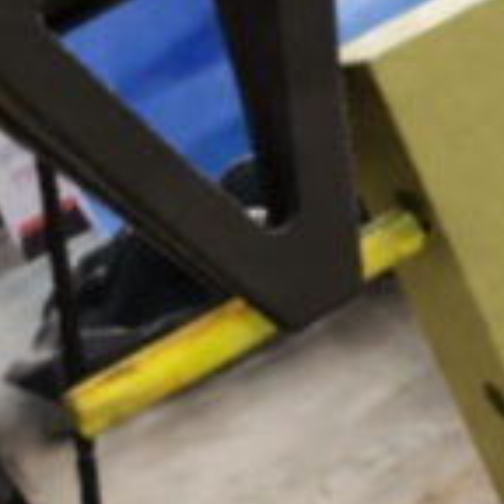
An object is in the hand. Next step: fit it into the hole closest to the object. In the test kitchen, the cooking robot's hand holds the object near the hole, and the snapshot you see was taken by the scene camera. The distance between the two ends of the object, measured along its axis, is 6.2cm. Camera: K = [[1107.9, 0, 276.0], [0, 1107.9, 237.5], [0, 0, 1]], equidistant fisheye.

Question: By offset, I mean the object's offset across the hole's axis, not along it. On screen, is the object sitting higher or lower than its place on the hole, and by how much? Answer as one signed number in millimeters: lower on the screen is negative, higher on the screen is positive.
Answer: -1.8 mm
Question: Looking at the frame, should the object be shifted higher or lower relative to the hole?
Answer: Higher
